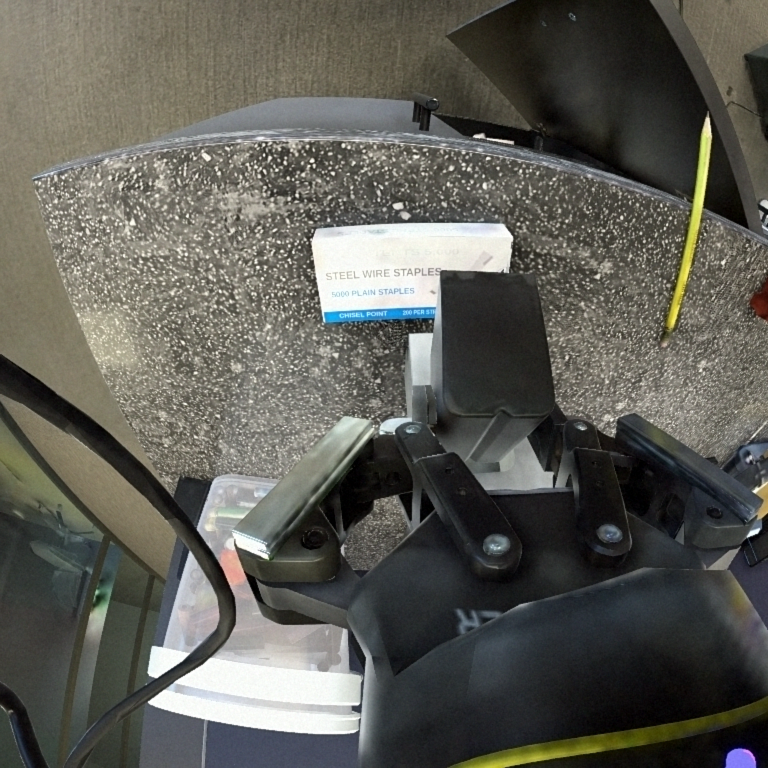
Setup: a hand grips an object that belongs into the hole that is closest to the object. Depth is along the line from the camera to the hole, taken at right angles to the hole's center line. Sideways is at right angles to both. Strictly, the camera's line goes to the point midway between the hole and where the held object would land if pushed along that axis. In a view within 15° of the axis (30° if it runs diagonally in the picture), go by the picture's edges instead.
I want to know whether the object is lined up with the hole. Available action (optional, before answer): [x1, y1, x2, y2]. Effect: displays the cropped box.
[330, 270, 620, 560]
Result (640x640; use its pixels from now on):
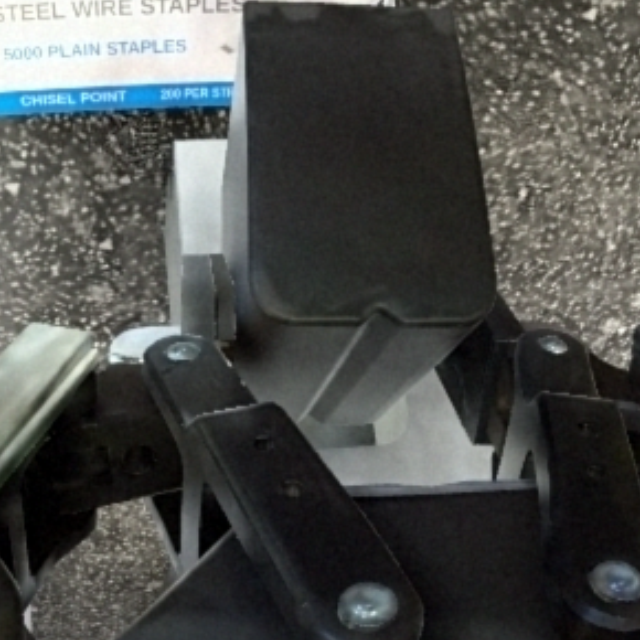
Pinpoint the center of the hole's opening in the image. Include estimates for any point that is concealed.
(314, 329)
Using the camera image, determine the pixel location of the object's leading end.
(304, 302)
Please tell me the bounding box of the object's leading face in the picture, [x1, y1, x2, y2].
[220, 186, 391, 427]
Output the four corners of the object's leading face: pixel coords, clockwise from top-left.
(221, 186), (376, 191), (391, 427), (220, 426)
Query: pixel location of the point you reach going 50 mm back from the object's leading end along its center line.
(346, 206)
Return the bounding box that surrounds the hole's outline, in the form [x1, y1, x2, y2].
[222, 221, 413, 454]
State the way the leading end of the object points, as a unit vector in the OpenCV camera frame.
[0.05, 0.39, 0.92]
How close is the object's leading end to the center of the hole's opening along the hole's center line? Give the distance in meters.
0.0075 m
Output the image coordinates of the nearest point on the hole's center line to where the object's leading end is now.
(319, 315)
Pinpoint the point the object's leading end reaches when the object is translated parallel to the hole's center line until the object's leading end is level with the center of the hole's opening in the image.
(300, 317)
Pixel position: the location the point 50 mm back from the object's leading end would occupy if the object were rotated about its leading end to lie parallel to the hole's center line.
(342, 173)
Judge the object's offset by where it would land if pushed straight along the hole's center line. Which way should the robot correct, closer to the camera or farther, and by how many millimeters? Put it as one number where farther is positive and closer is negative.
-2.1 mm
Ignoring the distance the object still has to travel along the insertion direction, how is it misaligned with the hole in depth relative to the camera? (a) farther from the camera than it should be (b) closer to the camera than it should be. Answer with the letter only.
a
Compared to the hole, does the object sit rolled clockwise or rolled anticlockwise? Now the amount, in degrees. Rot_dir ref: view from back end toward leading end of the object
Clockwise, 3.8°
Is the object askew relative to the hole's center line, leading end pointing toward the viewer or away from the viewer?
Away
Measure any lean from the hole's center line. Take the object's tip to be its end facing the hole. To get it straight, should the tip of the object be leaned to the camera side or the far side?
Lean it 7.6° to the camera side.
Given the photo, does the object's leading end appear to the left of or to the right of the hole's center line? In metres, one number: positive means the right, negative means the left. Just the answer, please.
-0.0042
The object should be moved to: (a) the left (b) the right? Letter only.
b
